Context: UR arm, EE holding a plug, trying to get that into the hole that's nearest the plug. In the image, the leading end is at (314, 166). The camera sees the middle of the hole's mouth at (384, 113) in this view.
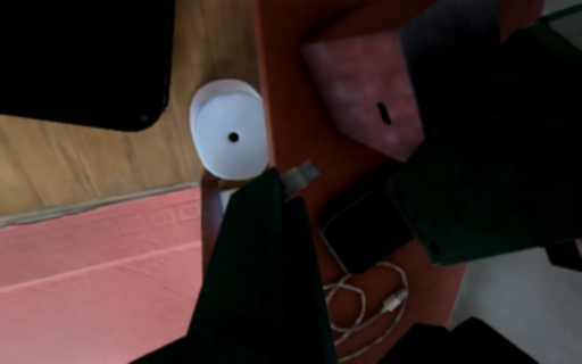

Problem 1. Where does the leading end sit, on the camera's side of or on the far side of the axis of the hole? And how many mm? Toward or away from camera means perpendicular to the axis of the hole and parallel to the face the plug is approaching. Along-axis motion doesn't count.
4.5 mm to the camera's side
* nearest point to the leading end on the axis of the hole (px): (311, 163)
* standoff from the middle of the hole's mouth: 39.7 mm
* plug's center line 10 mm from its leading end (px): (295, 179)
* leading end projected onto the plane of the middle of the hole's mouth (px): (390, 114)
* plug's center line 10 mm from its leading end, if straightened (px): (295, 179)

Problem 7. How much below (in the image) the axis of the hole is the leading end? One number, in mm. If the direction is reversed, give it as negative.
+1.8

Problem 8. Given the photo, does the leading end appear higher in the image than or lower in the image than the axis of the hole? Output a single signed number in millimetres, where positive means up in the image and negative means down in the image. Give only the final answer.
-1.8

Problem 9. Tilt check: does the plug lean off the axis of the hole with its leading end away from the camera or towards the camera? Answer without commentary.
towards

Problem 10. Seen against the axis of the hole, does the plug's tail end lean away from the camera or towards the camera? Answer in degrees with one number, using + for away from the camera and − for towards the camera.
+13
